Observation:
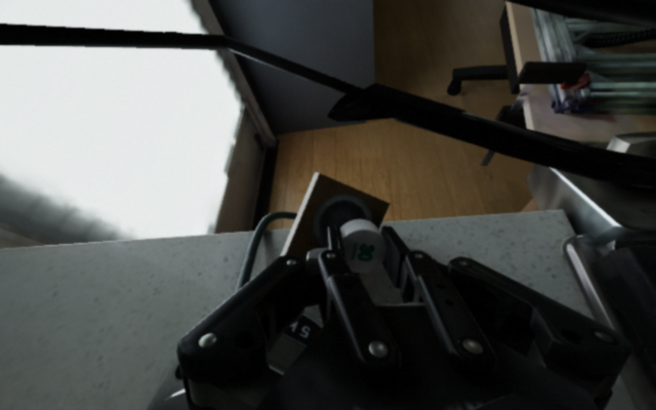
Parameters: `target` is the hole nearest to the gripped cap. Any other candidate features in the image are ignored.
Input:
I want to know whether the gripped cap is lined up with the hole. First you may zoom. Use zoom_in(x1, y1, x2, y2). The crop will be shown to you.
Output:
zoom_in(290, 180, 420, 310)
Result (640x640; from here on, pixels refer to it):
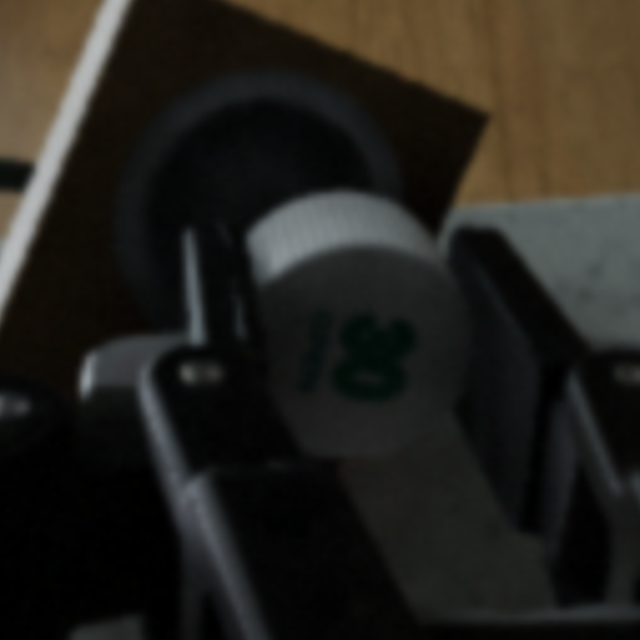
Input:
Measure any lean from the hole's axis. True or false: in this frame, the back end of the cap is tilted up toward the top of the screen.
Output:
False
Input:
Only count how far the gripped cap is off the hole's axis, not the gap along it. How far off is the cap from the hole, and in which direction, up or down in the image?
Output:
10 mm down
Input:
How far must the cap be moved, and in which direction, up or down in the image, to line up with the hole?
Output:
10 mm up
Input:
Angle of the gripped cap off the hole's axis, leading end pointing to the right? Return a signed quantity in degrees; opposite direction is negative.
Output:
7.8
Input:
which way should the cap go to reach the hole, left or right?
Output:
left
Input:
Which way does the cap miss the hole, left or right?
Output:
right
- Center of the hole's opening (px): [261, 219]
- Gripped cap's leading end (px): [335, 297]
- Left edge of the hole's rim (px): [141, 224]
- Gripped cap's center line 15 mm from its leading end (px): [354, 352]
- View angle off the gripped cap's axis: 27.8°
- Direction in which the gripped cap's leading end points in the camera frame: [-0.04, -0.32, 0.95]
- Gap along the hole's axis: 0.5 cm
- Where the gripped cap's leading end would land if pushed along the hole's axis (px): [325, 288]
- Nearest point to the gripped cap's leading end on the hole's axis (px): [269, 227]
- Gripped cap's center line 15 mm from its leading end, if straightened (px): [371, 331]
